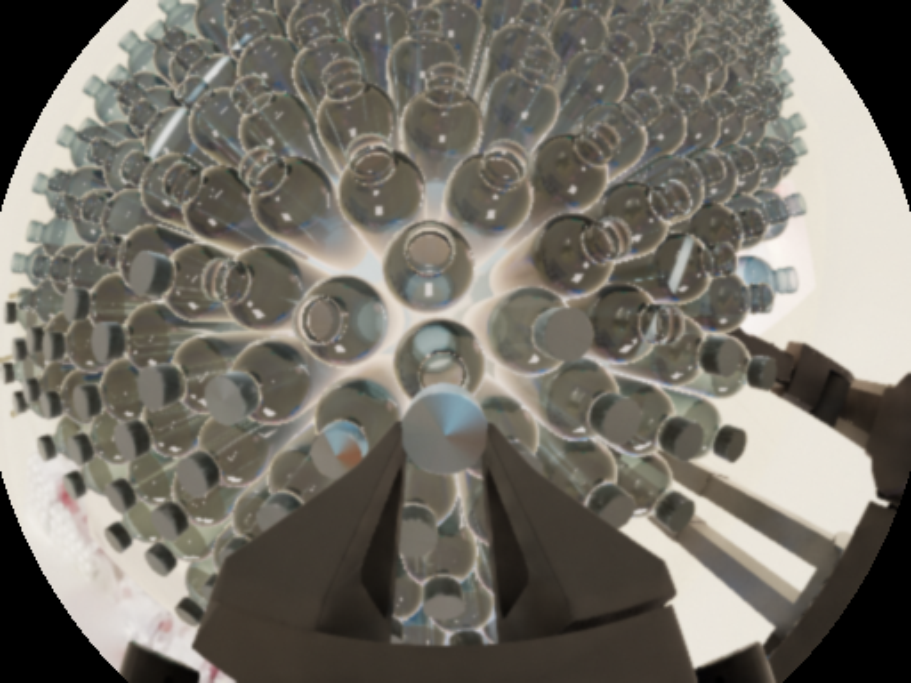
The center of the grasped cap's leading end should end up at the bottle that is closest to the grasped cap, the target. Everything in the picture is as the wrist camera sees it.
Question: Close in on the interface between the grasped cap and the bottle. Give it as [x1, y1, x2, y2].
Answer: [350, 320, 530, 500]
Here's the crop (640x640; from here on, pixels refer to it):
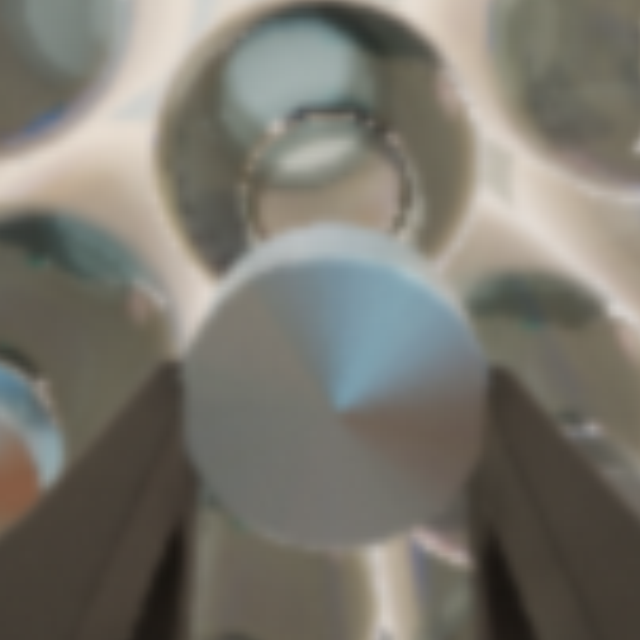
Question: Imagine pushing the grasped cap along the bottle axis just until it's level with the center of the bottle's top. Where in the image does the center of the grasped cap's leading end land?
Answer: (317, 269)
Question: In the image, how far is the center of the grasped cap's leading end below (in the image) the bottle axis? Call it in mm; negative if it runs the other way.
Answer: 7.8
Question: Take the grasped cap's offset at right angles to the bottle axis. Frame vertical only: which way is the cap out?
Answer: Toward the bottom
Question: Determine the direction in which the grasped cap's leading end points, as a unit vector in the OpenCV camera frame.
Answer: [-0.03, -0.04, 1.00]
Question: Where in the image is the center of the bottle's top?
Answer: (333, 213)
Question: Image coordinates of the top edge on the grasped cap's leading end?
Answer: (333, 224)
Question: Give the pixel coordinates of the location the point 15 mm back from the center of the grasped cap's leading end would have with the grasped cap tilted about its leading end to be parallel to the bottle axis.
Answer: (343, 407)
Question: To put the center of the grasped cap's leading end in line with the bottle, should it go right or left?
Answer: Right
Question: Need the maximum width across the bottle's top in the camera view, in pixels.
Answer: 180 px
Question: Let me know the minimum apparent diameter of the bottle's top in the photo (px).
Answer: 175 px
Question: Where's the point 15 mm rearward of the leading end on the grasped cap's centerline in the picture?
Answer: (334, 405)
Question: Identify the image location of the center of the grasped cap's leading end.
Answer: (334, 358)
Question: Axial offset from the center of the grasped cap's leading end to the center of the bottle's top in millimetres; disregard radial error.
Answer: Can't tell exactly when looking along the axis: roughly 30 to 47 mm. A look from the side would settle it.
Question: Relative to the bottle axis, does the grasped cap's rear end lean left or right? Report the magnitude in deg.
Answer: Left, 3°
